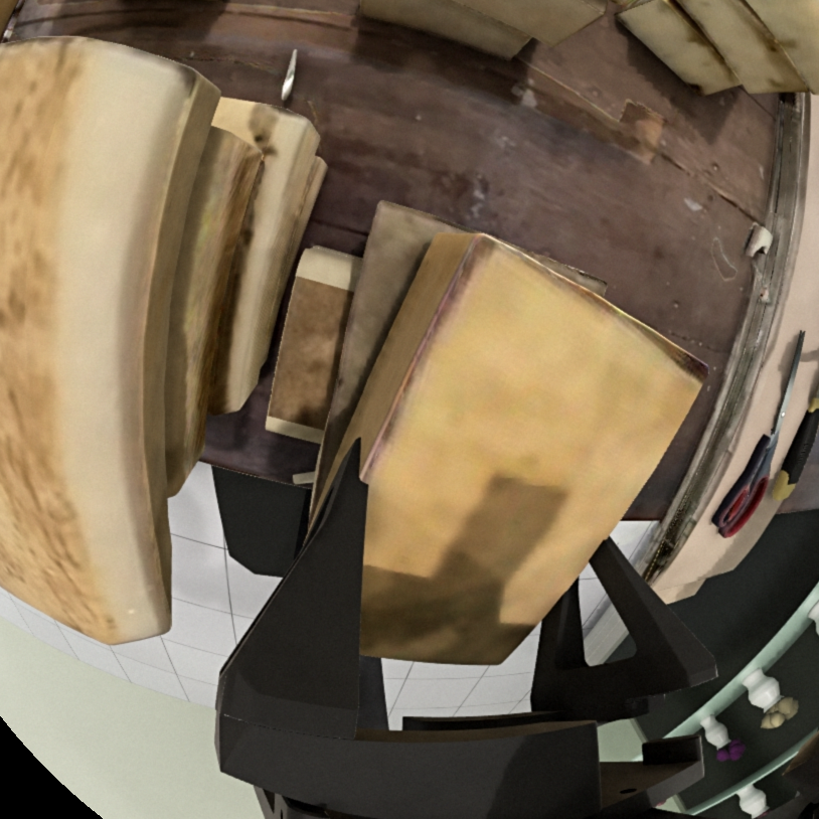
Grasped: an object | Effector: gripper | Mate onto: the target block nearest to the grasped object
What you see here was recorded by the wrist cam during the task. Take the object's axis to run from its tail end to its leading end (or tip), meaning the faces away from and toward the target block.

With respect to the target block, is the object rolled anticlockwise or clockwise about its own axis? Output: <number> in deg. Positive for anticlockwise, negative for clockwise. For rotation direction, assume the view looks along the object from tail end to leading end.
-8
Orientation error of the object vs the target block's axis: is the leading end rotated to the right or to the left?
Left
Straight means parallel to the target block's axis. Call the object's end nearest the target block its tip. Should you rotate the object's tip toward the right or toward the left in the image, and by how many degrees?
Toward the right, 2°
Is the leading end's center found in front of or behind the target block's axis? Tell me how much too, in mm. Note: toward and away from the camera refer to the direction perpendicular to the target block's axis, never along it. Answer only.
Behind, 7.2 mm
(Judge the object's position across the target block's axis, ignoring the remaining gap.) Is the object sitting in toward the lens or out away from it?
out
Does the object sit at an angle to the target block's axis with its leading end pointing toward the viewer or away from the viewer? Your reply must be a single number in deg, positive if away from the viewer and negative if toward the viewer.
0
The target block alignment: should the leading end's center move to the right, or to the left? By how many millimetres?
Left, 1.5 mm
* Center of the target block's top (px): [443, 420]
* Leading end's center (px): [458, 449]
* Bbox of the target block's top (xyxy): [298, 198, 610, 560]
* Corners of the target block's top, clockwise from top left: [379, 198], [610, 282], [488, 560], [298, 533]
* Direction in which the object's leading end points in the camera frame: [-0.25, -0.28, 0.93]
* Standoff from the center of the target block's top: 12.5 mm
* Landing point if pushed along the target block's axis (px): [452, 433]
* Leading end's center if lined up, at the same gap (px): [448, 435]
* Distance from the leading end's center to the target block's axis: 7.4 mm
